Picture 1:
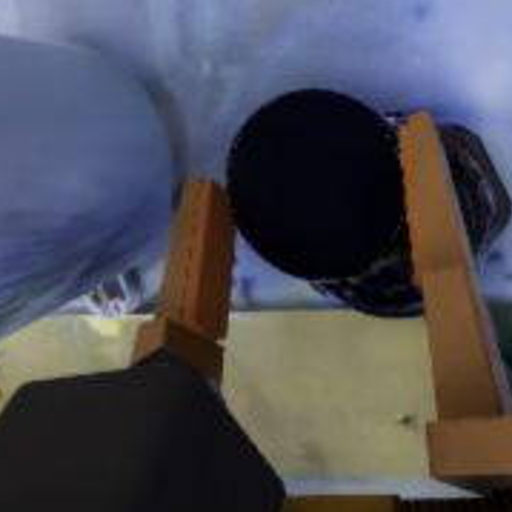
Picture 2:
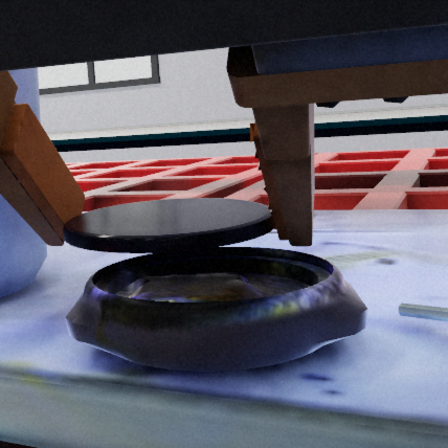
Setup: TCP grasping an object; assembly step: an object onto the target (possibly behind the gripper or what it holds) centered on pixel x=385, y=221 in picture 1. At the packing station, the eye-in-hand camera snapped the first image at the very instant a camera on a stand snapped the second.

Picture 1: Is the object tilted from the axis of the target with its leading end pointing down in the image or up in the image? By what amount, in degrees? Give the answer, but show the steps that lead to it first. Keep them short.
Leading end at (316, 186)
10 mm back along its center line: (301, 195)
If it were straight, that would be at (301, 194)
The difference has a component of 1.1 px down in the image
At about 4.64 px/mm, that's 1.1 / 4.64 = 0.2 mm
Its rear end leans asin(0.2 / 10) = 1° that way, so its leading end points up in the image
So: 1 degree up

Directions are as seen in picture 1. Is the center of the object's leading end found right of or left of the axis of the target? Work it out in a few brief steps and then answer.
Leading end at (316, 186), target at (385, 221)
Gap along the axis ≈ 8.1 mm
Pushed straight on, it lands at (327, 181)
Its miss has a component of 58.8 px left
Scale that way ≈ 4.06 px/mm
Offset = 58.8 / 4.06 = 14.5 mm
So: Left

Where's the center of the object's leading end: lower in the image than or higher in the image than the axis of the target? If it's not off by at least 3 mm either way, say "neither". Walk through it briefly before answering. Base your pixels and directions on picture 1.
Leading end at (316, 186), target at (385, 221)
Gap along the axis ≈ 8.1 mm
Pushed straight on, it lands at (327, 181)
Its miss has a component of 35.5 px up in the image
Scale that way ≈ 4.09 px/mm
Offset = 35.5 / 4.09 = 8.7 mm
So: Higher
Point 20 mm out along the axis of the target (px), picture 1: (364, 243)
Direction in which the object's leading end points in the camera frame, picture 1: [0.33, -0.20, 0.92]
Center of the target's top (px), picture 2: (210, 280)
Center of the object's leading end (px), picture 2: (168, 228)
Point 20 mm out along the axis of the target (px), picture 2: (203, 177)
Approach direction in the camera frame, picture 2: [0.08, 0.99, 0.15]
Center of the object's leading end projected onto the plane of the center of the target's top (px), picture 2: (170, 265)
